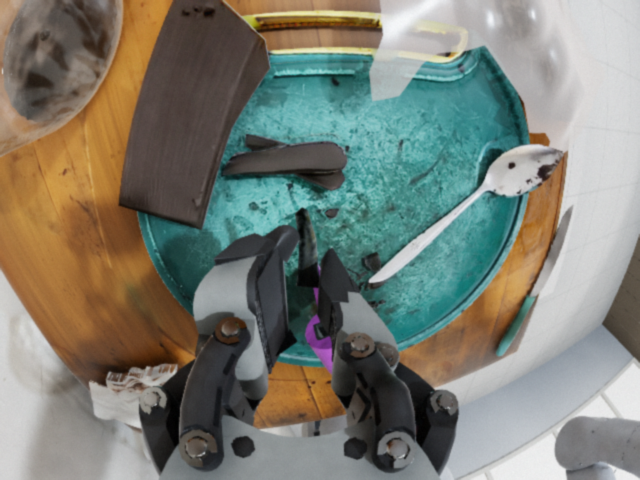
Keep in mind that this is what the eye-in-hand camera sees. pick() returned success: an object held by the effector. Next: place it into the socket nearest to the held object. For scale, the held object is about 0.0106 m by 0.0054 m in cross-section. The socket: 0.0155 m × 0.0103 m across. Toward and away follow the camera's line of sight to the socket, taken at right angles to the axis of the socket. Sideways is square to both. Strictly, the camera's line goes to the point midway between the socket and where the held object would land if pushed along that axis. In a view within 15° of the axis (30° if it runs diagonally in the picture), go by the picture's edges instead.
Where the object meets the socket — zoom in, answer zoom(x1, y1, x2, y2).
zoom(190, 190, 390, 390)
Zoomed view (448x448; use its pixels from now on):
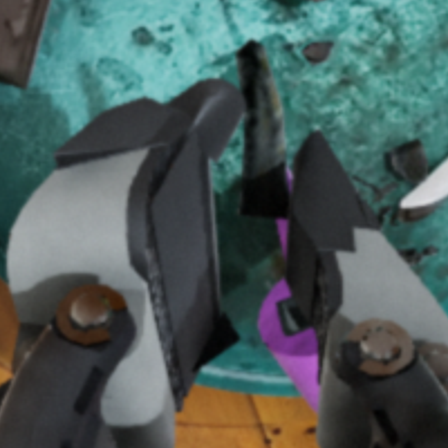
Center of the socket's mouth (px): (316, 305)
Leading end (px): (264, 212)
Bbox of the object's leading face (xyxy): [238, 202, 290, 222]
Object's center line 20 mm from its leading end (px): (259, 134)
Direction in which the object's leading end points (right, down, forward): [0.02, 0.82, 0.57]
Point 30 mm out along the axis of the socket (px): (264, 215)
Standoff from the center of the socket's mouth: 30 mm
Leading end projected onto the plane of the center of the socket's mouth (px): (316, 303)
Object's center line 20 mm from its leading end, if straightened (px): (222, 137)
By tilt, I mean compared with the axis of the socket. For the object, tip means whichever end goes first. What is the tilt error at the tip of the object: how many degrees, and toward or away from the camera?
11° away from the camera
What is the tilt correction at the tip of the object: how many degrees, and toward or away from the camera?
11° toward the camera
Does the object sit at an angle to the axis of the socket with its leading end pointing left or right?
Left
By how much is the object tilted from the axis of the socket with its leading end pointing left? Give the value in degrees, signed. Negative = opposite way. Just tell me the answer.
18
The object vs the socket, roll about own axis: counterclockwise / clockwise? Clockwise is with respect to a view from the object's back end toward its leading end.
Clockwise
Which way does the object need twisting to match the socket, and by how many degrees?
Counterclockwise, 16°
